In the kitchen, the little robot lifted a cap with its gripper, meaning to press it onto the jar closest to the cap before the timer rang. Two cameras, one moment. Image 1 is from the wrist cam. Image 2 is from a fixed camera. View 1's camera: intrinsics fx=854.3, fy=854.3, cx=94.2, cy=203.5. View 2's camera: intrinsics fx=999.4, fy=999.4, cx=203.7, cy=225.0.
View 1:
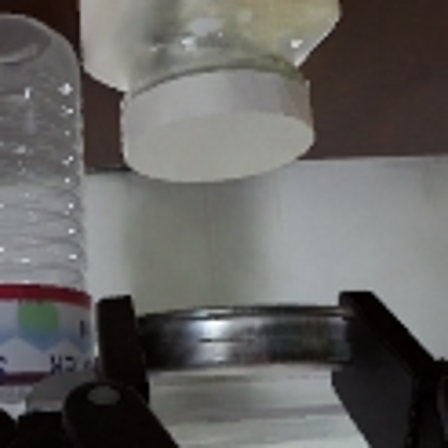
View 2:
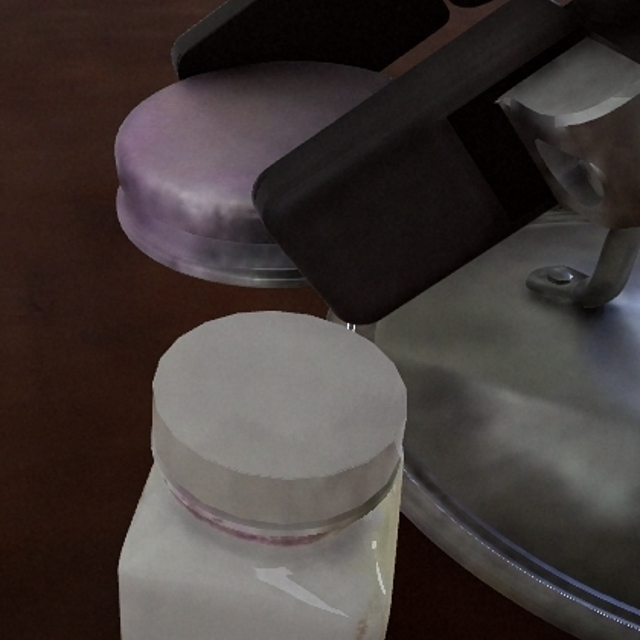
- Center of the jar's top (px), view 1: (218,150)
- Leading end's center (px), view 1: (236,315)
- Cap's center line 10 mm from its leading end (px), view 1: (239,368)
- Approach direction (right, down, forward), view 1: [-0.05, -0.95, 0.31]
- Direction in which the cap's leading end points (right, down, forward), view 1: [-0.02, -0.98, 0.22]
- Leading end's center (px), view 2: (282,195)
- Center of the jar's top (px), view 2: (279,385)
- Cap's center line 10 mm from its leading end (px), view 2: (279,127)
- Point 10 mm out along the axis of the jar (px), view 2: (283,333)
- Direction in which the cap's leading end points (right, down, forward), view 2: [0.07, 0.86, 0.51]
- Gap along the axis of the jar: 34 mm
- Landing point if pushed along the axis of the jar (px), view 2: (267,389)
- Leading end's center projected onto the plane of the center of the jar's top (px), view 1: (219,154)
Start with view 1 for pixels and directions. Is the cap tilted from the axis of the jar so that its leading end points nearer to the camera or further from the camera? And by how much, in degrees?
5 deg nearer
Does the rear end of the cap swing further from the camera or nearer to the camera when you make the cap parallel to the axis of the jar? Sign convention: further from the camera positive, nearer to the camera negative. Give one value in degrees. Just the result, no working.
-5
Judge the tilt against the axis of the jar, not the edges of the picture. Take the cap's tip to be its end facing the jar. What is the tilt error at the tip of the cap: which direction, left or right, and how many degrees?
Right, 3°
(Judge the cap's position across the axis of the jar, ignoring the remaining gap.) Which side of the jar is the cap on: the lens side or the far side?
the far side
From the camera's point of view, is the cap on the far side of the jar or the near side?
The far side
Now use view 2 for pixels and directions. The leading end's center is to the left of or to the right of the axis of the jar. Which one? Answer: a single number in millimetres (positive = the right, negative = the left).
-2
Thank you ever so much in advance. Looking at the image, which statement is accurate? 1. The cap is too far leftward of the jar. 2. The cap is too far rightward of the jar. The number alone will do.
1
